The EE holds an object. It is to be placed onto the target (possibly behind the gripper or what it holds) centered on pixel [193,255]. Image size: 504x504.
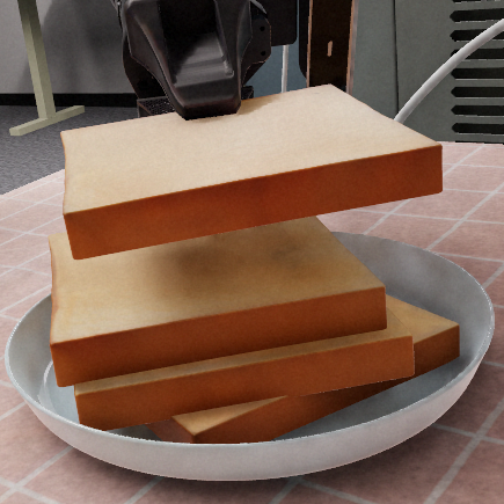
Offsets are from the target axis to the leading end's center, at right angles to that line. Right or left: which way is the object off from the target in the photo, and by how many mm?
Right, 15.3 mm
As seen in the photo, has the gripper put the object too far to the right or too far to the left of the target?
It has put it too far to the right.
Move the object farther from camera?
Yes
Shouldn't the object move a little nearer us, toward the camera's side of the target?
No
